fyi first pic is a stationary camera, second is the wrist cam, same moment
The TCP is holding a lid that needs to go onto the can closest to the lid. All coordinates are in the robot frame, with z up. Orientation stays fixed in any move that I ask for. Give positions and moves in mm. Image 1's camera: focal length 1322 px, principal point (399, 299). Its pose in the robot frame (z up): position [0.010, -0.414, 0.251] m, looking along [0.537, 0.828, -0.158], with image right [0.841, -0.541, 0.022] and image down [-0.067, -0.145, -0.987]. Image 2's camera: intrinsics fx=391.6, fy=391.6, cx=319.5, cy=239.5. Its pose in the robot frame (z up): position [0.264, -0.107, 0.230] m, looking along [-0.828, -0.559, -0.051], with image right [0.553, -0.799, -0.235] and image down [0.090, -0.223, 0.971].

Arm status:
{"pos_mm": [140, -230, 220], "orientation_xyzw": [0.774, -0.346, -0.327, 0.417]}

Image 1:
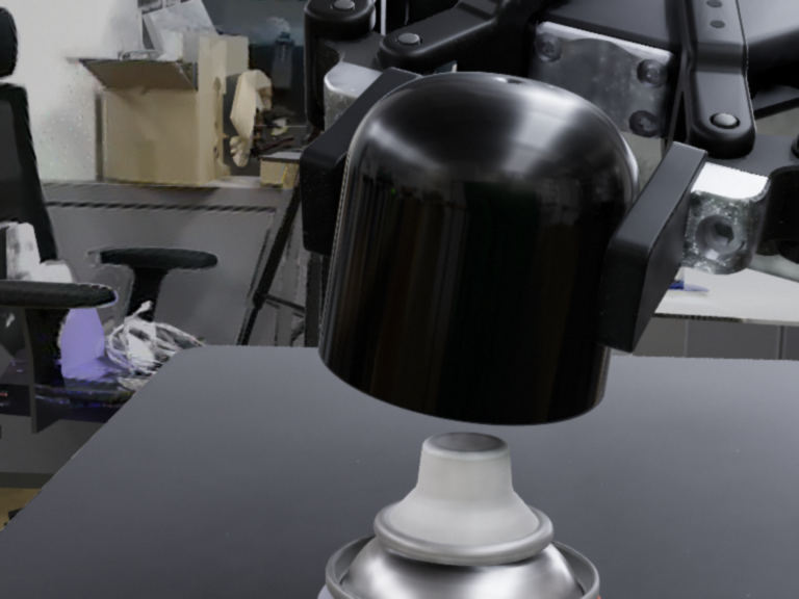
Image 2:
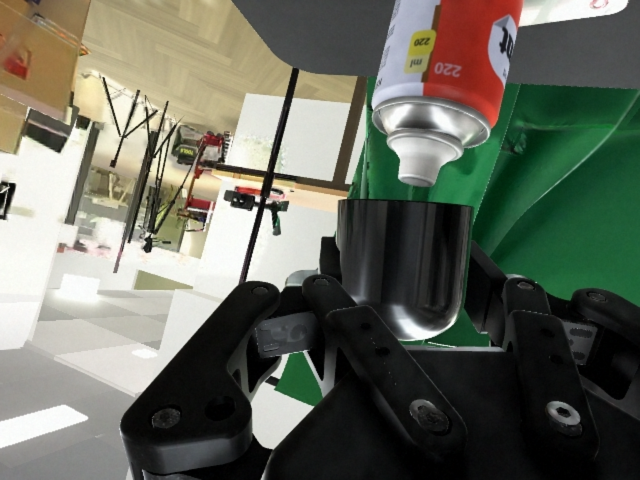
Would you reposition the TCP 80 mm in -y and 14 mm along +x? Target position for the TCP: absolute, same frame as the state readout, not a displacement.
[154, -310, 220]
